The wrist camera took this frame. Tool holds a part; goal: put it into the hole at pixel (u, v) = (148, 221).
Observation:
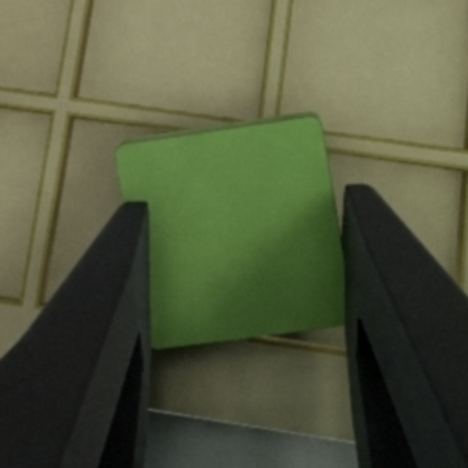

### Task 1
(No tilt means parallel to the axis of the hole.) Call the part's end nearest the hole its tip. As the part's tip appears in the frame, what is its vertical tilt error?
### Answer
Tip tilted up

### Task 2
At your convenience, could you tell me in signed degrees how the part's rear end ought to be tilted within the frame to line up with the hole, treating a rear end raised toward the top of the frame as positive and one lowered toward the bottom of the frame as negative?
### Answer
+15°

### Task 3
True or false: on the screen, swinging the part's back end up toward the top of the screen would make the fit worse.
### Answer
False

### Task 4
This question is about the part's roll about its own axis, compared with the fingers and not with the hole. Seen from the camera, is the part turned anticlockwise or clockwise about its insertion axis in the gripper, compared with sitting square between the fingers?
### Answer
Anticlockwise

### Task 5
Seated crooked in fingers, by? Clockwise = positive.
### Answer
-9°

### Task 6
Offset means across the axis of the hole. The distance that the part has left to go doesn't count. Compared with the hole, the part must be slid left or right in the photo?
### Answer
Left

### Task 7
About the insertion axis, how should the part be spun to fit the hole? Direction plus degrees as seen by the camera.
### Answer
CW 16°

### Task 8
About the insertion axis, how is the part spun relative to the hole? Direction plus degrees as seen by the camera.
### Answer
CCW 16°
